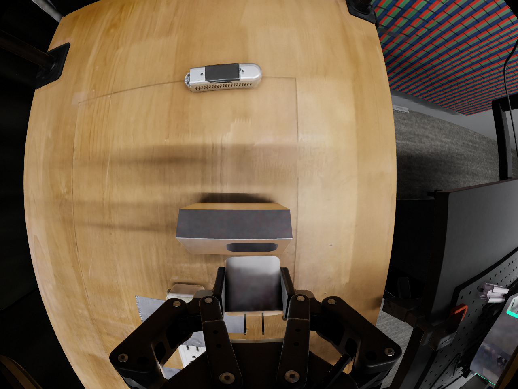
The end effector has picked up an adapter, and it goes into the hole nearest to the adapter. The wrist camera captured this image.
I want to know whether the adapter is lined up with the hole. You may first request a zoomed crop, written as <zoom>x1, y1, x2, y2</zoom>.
<zoom>190, 200, 350, 360</zoom>
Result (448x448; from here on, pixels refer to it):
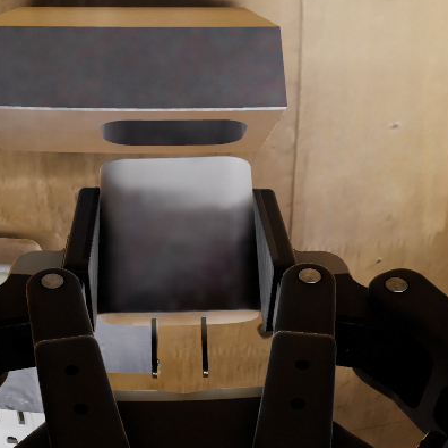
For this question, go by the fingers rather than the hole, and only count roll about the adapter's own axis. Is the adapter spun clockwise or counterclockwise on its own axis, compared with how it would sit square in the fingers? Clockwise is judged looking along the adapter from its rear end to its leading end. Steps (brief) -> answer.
Across its leading end, its midline runs from [102, 176] to [249, 171]
Square in the fingers, that would run from [101, 174] to [248, 173]
So it's rolled about 4° counterclockwise
Answer: counterclockwise
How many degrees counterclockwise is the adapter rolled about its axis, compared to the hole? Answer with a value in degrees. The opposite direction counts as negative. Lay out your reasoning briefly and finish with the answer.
Across its leading end, its midline runs from [102, 176] to [249, 171]
Matched to the hole, that would run from [102, 174] to [248, 173]
So it's rolled about 3° counterclockwise
Answer: +3
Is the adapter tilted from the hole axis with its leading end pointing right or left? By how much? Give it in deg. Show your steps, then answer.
Leading end at [175, 175]
50 mm back along its center line: [179, 349]
If it were straight, that would be at [179, 349]
The difference has a component of 0.7 px right
At about 3.8 px/mm, that's 0.7 / 3.8 = 0.2 mm
Its rear end leans asin(0.2 / 50) = 0° that way
Answer: 0°
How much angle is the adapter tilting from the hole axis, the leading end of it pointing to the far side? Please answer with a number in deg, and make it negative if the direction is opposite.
+10
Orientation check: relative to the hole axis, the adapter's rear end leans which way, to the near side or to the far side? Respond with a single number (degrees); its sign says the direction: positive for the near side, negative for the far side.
+10
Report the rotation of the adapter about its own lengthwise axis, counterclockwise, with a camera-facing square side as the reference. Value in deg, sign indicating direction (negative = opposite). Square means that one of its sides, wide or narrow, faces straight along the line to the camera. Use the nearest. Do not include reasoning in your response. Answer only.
+2
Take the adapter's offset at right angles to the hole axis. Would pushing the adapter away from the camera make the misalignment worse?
No
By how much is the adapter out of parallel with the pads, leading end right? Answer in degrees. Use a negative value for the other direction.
0
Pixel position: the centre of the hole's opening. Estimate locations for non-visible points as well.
[173, 133]
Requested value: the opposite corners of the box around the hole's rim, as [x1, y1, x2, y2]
[100, 119, 247, 145]
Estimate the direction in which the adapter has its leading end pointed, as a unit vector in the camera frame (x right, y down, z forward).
[-0.03, -0.77, 0.63]
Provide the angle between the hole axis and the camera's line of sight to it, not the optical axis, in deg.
75°
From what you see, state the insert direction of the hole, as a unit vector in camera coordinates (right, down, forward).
[-0.03, -0.87, 0.49]
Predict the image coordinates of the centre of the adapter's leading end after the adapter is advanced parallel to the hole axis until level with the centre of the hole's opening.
[174, 127]
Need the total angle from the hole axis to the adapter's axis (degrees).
10°
